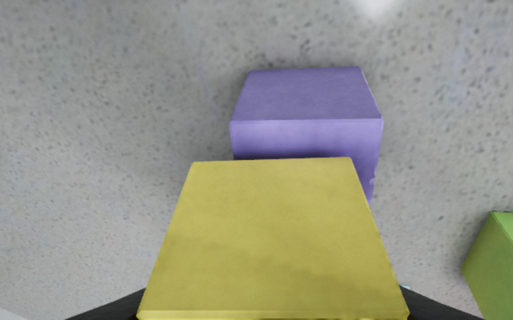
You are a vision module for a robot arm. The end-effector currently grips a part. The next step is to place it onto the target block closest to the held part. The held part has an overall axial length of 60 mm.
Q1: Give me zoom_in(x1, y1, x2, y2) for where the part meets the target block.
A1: zoom_in(120, 0, 440, 320)
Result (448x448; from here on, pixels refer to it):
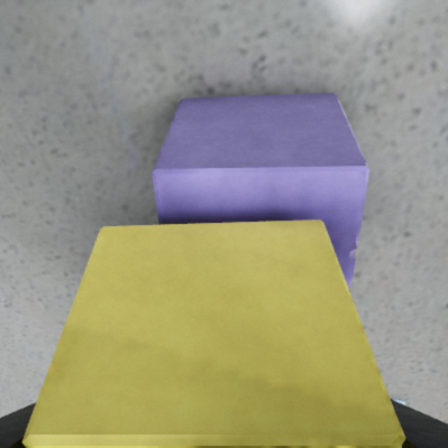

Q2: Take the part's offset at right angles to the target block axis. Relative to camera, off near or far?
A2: Far

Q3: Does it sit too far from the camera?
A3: Yes.

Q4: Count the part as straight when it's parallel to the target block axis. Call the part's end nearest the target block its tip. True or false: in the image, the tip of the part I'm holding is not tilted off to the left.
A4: False

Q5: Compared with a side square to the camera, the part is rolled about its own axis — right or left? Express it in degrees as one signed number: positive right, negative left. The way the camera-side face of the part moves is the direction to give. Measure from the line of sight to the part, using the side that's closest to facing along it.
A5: -2

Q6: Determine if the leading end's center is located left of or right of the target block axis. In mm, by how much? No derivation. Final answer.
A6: left, 11.3 mm

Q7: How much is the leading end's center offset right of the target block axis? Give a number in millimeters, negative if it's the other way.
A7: -11.3

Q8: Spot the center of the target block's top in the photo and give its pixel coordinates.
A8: [256, 246]

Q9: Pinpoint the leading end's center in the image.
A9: [213, 301]

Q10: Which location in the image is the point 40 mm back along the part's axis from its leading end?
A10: [214, 430]

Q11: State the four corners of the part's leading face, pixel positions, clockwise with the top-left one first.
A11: [100, 224], [323, 217], [307, 364], [129, 366]

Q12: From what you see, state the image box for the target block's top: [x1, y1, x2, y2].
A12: [150, 166, 372, 312]

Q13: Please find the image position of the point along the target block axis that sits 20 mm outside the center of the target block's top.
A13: [257, 295]

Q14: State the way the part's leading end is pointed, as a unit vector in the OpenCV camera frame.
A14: [0.04, -0.54, 0.84]

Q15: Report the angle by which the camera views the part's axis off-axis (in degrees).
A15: 43 deg

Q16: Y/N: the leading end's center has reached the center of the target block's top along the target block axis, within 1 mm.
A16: no

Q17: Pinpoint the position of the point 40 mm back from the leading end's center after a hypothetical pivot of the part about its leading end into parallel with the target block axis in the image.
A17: [200, 431]

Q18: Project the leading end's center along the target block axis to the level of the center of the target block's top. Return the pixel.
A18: [216, 281]
